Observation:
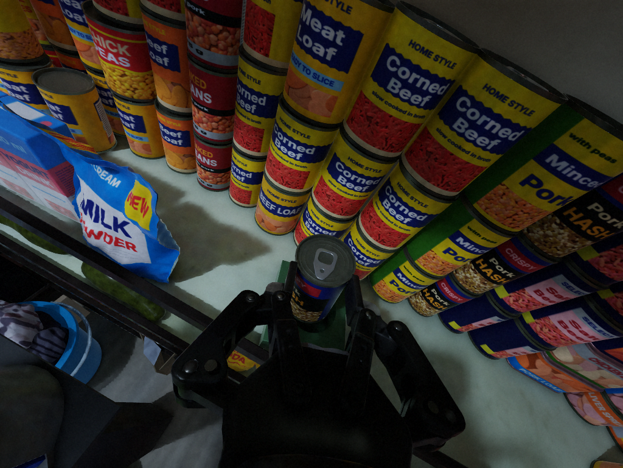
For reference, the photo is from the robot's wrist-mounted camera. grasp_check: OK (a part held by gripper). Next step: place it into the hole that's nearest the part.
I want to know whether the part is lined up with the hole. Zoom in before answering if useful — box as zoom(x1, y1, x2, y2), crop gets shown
zoom(250, 240, 370, 360)
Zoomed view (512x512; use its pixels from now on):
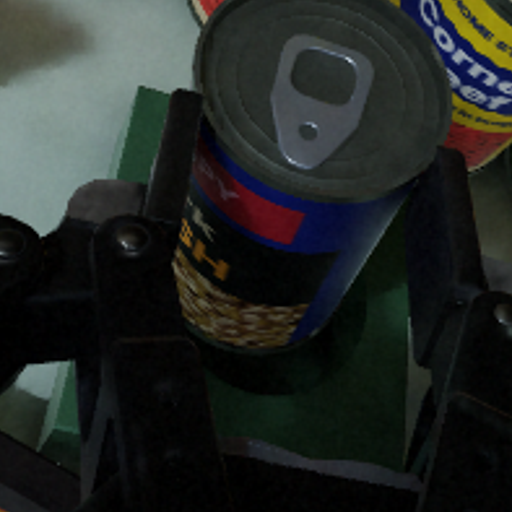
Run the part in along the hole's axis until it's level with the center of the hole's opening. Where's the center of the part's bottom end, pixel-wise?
(245, 259)
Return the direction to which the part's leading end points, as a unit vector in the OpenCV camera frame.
[-0.19, 0.64, 0.74]
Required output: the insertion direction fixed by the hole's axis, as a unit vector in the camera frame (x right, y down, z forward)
[-0.30, 0.57, 0.77]
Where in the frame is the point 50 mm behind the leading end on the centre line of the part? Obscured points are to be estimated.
(291, 156)
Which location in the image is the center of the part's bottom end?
(251, 252)
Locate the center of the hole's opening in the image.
(268, 283)
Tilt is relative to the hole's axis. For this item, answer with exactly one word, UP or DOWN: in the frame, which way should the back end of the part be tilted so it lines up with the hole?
DOWN
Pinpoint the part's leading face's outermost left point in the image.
(149, 246)
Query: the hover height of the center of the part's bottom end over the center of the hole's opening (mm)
5.2 mm
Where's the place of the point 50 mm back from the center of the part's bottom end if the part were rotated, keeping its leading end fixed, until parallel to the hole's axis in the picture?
(315, 173)
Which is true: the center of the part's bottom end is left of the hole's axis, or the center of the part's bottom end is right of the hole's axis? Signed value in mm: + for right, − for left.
-6.4
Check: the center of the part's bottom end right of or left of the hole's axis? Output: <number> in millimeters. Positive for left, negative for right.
6.4
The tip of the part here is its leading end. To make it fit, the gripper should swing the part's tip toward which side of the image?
Left
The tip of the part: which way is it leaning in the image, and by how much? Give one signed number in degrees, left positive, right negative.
-6.3°
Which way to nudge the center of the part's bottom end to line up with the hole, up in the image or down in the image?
Down
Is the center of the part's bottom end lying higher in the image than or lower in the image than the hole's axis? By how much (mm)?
Higher, 5.9 mm
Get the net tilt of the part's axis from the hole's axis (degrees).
7.6 degrees
